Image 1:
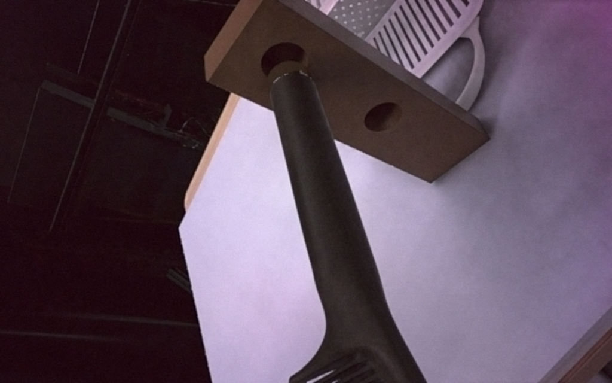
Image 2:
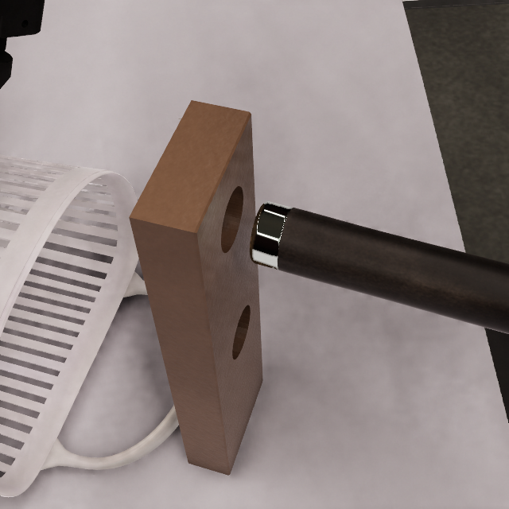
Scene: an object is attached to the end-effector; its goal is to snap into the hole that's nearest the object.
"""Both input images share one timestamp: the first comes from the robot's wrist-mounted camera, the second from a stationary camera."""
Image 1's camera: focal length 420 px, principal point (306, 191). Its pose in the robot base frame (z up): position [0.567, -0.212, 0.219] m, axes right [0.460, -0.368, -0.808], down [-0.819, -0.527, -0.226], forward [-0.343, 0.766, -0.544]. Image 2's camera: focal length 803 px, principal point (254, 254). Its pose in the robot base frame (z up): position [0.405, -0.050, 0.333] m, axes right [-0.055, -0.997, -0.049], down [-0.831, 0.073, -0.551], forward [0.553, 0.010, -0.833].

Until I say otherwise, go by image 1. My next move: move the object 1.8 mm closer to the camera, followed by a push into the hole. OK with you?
Yes. It's already straight, so go ahead.

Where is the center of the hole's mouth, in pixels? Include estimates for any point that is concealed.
(284, 63)

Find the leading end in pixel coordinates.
(288, 78)

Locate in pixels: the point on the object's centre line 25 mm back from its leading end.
(299, 119)

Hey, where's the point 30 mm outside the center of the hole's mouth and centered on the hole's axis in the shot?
(296, 110)

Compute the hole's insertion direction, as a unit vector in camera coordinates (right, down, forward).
[-0.18, -0.78, 0.59]

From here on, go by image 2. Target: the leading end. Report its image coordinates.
(257, 231)

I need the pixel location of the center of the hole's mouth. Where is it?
(232, 219)

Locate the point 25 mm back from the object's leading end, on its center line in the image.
(339, 251)

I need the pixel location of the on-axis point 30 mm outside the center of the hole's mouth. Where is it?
(331, 242)

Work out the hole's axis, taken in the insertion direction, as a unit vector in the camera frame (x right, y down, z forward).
[-0.95, -0.23, 0.21]

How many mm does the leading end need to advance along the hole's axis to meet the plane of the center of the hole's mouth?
8.0 mm

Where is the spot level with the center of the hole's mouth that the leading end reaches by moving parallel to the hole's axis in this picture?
(231, 225)

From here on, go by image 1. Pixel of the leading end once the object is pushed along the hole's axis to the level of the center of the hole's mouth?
(285, 66)
